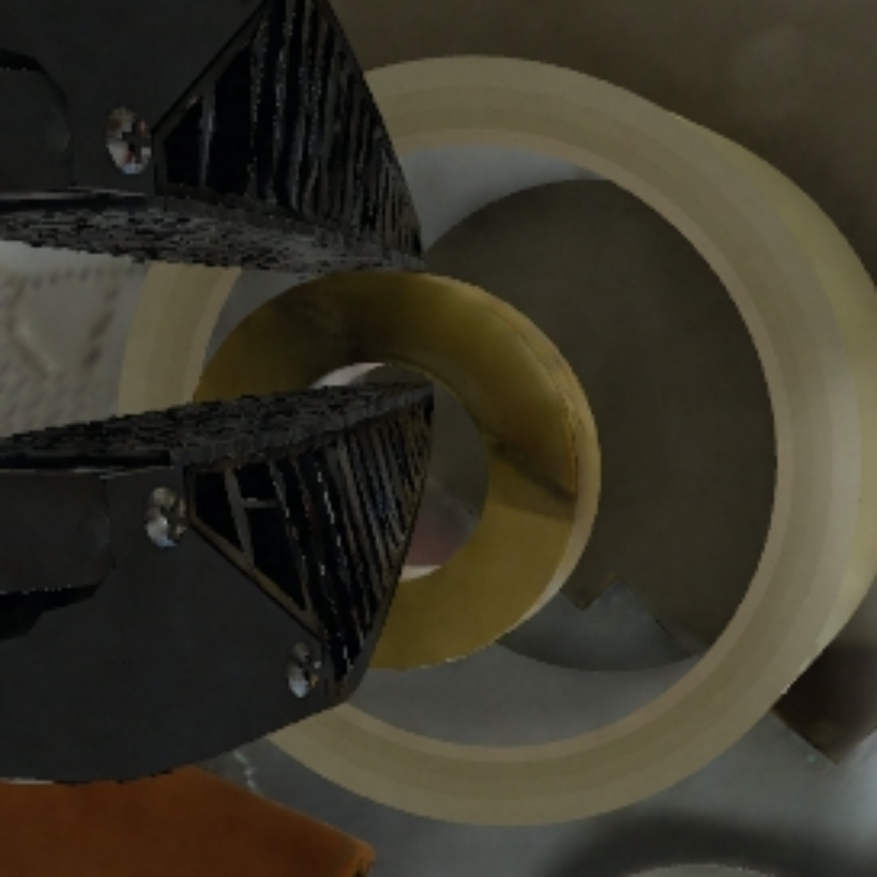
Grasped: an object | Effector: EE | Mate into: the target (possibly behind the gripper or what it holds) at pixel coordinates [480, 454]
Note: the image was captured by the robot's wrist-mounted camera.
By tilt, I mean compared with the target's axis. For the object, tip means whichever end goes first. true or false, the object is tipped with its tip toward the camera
false

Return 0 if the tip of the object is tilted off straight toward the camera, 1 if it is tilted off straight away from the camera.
1

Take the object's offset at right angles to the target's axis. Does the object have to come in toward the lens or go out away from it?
in
